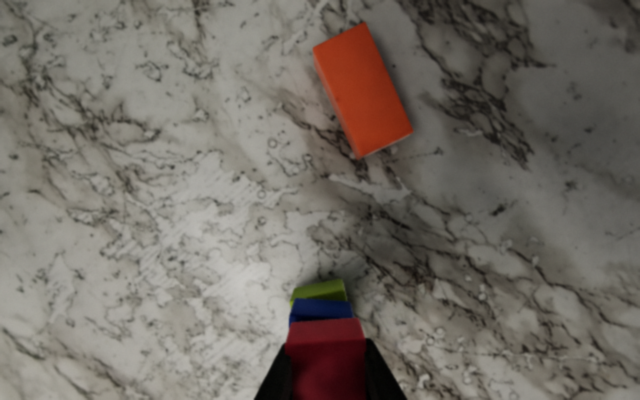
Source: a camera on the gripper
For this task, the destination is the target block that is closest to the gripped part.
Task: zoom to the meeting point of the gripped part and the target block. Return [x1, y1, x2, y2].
[250, 250, 400, 400]
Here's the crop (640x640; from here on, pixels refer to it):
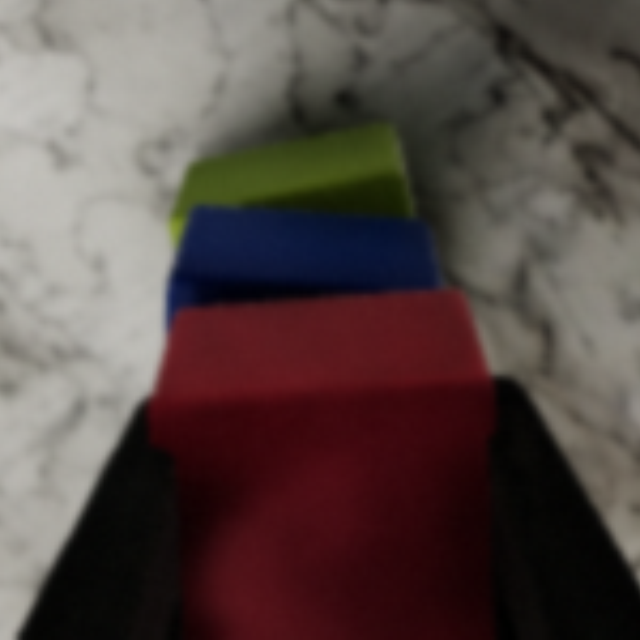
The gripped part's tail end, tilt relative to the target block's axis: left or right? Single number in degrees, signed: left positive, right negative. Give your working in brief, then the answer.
Leading end at (330, 437)
10 mm back along its center line: (332, 515)
If it were straight, that would be at (331, 522)
The difference has a component of 1.2 px right
At about 10.87 px/mm, that's 1.2 / 10.87 = 0.1 mm
Its tail end leans asin(0.1 / 10) = 1° that way, so its leading end points left
So: -1
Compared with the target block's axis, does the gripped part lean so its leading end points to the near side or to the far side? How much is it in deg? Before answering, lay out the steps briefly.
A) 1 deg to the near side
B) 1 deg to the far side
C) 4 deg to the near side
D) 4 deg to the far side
If it were straight, the gripped part would be seen about 39° from end-on
It's seen about 35° from end-on
Its tail end leans 39 - 35 = 4° to the near side, so its leading end points to the far side
So: D
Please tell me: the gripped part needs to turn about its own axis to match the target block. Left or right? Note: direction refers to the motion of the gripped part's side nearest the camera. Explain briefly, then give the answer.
Across its leading end, its midline runs from (185, 448) to (477, 427)
Matched to the target block, that would run from (184, 428) to (478, 447)
So it's rolled about 8° left
So: right
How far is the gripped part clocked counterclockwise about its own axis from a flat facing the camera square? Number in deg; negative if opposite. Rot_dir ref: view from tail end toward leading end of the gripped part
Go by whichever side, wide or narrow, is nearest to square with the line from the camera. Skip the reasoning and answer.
+4
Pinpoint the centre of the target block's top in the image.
(299, 418)
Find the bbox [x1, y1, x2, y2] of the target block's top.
[153, 274, 449, 562]
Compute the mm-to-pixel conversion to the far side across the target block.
9.0
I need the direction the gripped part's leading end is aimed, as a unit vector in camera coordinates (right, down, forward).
[0.02, 0.02, 1.00]
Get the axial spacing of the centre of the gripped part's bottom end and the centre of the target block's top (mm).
2.8 mm
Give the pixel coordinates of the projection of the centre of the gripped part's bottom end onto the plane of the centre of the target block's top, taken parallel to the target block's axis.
(330, 417)
